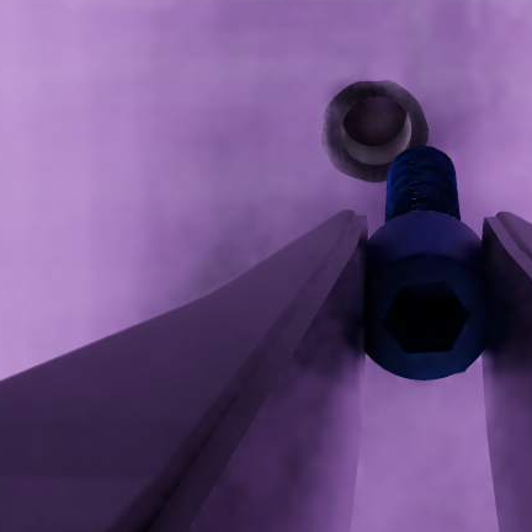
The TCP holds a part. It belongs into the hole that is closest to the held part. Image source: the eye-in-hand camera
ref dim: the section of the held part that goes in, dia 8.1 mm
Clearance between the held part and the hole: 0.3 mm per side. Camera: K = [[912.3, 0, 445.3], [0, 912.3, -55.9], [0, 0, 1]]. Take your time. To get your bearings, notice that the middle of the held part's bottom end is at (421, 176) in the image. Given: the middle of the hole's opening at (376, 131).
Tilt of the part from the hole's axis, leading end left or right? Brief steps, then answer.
Leading end at (421, 176)
20 mm back along its center line: (424, 268)
If it were straight, that would be at (439, 234)
The difference has a component of 15.5 px left
At about 10.31 px/mm, that's 15.5 / 10.31 = 1.5 mm
Its rear end leans asin(1.5 / 20) = 4° that way, so its leading end points right
Answer: Right
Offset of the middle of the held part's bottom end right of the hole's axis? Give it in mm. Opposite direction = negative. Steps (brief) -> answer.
Leading end at (421, 176), hole at (376, 131)
Gap along the axis ≈ 7.7 mm
Pushed straight in, it lands at (416, 159)
Its miss has a component of 39.7 px right
Scale that way ≈ 7.92 px/mm
Offset = 39.7 / 7.92 = 5.0 mm
Answer: 5.0
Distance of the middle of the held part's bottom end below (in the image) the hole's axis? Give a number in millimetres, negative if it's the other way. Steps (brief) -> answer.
Leading end at (421, 176), hole at (376, 131)
Gap along the axis ≈ 7.7 mm
Pushed straight in, it lands at (416, 159)
Its miss has a component of 29.0 px down in the image
Scale that way ≈ 7.87 px/mm
Offset = 29.0 / 7.87 = 3.7 mm
Answer: 3.7
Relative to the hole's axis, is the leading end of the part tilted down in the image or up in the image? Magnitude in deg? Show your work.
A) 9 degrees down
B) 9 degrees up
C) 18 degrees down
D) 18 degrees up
Leading end at (421, 176)
20 mm back along its center line: (424, 268)
If it were straight, that would be at (439, 234)
The difference has a component of 33.8 px down in the image
At about 10.24 px/mm, that's 33.8 / 10.24 = 3.3 mm
Its rear end leans asin(3.3 / 20) = 9° that way, so its leading end points up in the image
Answer: B
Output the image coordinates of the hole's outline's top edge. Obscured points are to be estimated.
(376, 96)
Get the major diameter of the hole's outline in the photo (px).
71
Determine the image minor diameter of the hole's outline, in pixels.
69
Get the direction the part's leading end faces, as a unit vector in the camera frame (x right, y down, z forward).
[-0.04, -0.19, 0.98]
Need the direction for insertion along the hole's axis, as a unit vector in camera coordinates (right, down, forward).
[-0.11, -0.03, 0.99]
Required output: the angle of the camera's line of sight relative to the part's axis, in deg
25
